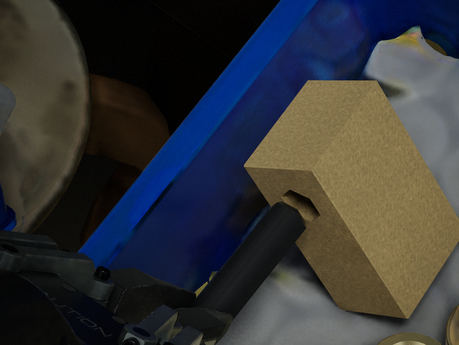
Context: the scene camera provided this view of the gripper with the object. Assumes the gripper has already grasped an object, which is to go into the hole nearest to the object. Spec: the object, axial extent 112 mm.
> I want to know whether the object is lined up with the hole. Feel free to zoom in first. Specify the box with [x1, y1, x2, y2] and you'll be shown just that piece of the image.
[200, 150, 390, 340]
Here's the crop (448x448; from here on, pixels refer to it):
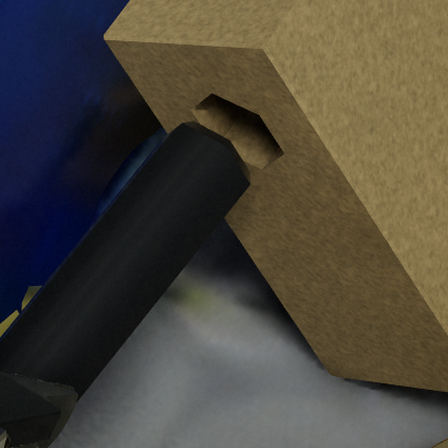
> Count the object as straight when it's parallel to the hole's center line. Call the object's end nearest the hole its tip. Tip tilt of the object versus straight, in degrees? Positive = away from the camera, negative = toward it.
-2°
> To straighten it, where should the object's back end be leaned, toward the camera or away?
It should be leaned toward the camera.
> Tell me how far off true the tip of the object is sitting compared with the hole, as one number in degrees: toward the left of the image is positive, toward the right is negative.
-3°
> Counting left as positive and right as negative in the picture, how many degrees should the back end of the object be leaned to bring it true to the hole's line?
-3°
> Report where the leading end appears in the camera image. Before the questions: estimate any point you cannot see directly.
[214, 151]
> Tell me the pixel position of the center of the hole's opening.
[237, 131]
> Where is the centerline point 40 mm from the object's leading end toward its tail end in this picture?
[69, 331]
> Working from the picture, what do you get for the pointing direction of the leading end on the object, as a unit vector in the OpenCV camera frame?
[0.58, -0.69, 0.43]
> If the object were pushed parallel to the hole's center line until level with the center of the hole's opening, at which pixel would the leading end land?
[233, 124]
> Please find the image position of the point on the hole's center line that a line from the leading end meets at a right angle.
[218, 158]
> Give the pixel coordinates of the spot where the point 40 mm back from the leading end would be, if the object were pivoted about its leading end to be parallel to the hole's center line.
[81, 335]
